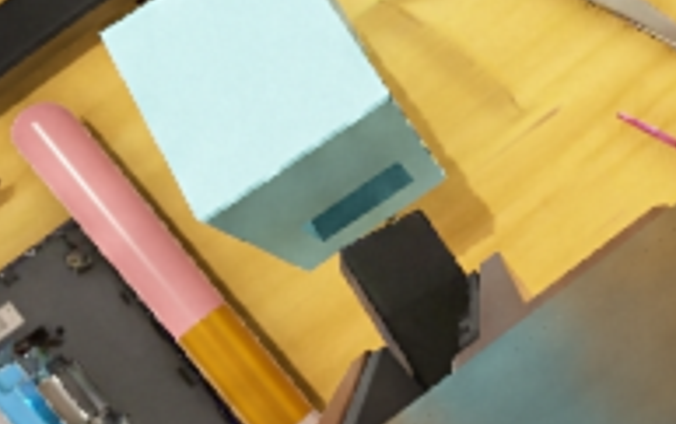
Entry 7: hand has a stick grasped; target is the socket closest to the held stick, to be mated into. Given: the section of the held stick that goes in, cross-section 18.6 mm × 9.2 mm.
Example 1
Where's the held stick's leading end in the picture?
(378, 236)

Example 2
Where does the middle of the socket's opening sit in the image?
(359, 203)

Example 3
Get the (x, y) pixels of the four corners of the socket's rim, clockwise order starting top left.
(298, 227), (398, 160), (414, 180), (323, 242)

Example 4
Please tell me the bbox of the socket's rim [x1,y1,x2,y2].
[298, 160, 414, 242]

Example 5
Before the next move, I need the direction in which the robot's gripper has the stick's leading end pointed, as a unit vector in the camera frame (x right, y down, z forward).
[-0.56, -0.76, 0.34]

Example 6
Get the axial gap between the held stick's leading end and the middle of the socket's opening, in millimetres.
10.5 mm

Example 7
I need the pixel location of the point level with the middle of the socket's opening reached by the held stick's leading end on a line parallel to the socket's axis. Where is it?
(352, 194)

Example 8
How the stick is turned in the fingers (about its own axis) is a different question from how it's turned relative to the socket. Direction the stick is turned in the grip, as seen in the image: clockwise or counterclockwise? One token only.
clockwise

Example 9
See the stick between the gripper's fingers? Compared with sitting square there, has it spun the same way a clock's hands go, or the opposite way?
It has spun the same way as a clock's hands, by 27°.

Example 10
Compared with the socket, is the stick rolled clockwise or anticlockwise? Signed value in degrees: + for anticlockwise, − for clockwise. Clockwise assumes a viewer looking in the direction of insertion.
-21

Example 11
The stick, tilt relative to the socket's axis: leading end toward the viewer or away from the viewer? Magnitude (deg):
0°

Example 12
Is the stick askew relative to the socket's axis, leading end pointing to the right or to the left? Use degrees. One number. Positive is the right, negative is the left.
-1

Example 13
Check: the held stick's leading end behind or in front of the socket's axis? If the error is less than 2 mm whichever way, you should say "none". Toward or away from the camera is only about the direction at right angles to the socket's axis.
In front
